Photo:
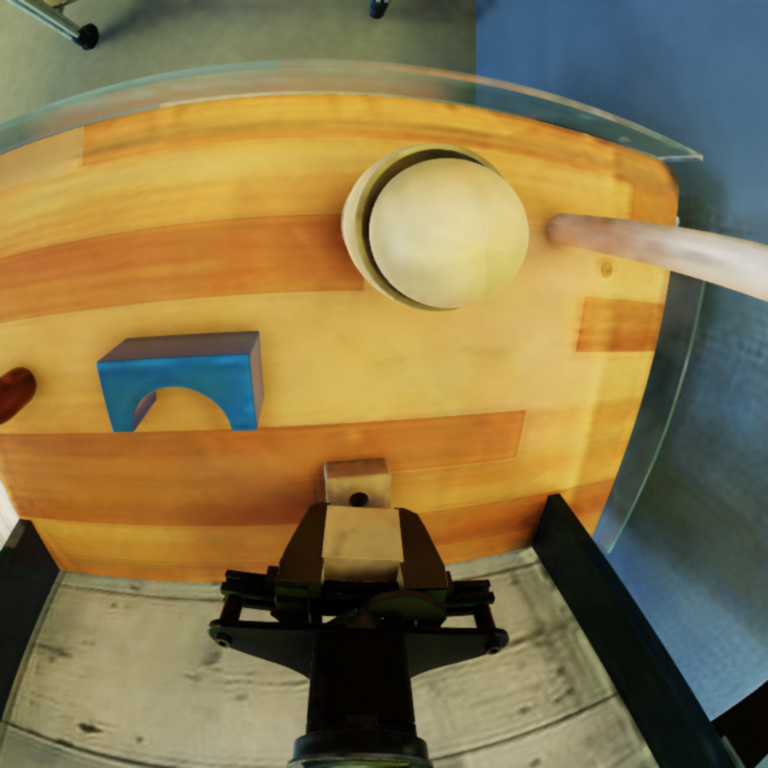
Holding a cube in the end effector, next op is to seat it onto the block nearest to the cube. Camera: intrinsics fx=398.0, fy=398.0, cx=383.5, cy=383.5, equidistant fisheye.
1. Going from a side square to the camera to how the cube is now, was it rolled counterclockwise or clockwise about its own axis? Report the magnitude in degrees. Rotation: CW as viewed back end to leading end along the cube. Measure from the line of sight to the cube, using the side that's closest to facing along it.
3 deg clockwise

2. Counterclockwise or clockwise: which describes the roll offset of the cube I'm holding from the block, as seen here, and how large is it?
Clockwise, 4°.

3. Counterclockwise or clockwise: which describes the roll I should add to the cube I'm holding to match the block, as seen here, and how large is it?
Counterclockwise, 4°.

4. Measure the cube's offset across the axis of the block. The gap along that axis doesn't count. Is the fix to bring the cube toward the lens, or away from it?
Toward the lens, 2.4 mm.

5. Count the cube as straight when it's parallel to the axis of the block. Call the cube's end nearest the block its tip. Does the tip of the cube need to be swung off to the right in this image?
No.

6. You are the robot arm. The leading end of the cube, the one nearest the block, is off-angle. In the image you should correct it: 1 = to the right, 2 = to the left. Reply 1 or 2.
2
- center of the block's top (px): (359,501)
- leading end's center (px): (360,531)
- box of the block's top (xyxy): [325, 473, 392, 526]
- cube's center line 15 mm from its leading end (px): (360,556)
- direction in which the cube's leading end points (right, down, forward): [-0.04, -0.41, 0.91]
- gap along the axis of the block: 17.1 mm
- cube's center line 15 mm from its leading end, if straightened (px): (365,556)
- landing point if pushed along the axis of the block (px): (355,505)
